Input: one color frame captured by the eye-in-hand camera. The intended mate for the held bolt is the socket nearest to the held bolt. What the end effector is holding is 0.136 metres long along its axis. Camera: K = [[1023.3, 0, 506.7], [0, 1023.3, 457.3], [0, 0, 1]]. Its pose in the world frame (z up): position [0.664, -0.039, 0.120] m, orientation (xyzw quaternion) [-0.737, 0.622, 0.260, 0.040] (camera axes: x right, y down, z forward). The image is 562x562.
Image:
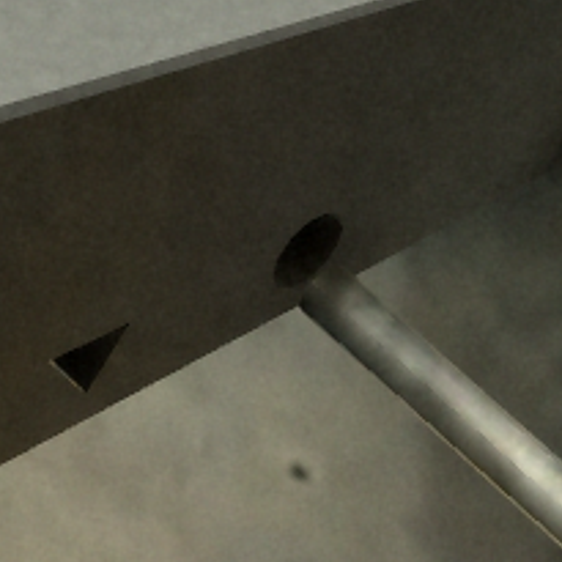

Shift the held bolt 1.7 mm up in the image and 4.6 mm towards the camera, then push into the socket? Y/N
Yes. It's already straight, so go ahead.
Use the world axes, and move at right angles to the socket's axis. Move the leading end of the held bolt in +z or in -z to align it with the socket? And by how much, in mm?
+z, 3.2 mm
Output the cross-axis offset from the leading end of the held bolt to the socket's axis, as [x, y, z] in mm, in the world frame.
[3.2, -1.9, 3.2]
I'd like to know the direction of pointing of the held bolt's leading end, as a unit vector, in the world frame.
[0.51, 0.86, 0.02]
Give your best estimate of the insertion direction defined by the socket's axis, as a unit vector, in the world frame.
[0.50, 0.86, 0.00]
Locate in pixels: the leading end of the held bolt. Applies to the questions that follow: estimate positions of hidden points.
[321, 288]
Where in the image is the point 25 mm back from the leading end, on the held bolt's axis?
[517, 463]
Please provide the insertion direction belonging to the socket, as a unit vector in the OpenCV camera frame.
[-0.73, -0.66, 0.16]
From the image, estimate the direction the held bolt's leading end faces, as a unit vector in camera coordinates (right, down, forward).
[-0.74, -0.66, 0.14]
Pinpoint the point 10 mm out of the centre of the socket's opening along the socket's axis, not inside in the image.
[387, 322]
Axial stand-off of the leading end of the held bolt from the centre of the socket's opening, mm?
1.3 mm
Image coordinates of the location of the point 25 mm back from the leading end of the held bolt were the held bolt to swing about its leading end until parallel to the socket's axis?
[515, 465]
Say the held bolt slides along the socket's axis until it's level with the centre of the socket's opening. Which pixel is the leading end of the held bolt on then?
[311, 279]
